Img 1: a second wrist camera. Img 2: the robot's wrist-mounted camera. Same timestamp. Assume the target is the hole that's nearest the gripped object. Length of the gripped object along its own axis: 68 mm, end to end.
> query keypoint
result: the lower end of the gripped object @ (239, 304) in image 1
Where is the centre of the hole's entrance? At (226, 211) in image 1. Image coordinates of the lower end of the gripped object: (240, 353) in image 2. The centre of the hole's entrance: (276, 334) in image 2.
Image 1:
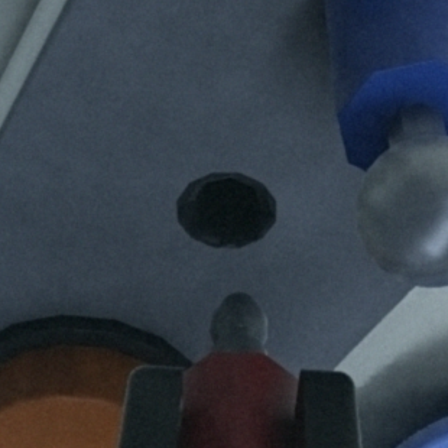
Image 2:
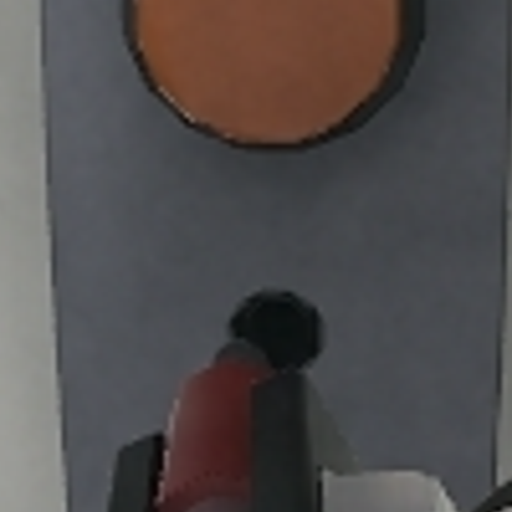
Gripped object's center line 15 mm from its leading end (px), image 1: (237, 378)
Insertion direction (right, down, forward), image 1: [-0.01, -0.70, 0.71]
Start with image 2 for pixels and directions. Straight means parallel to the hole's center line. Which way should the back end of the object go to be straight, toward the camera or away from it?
Toward the camera, by 3.0°.
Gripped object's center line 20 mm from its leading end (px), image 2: (234, 422)
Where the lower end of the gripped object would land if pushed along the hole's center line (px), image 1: (239, 234)
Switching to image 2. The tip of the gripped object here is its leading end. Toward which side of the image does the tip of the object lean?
Left
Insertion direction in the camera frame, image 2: [0.08, -0.11, 0.99]
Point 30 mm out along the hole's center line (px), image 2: (261, 419)
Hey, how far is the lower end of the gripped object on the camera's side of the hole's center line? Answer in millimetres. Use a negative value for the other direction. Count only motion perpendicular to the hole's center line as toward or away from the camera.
2.3
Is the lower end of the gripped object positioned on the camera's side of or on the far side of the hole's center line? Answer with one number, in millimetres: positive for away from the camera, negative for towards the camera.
-2.3
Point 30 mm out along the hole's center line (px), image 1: (223, 362)
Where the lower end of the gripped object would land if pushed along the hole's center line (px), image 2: (249, 315)
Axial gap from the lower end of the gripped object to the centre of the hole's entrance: 14.9 mm
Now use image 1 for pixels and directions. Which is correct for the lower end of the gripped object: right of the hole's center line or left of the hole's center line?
Right
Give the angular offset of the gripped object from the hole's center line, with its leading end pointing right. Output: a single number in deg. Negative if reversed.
0.7
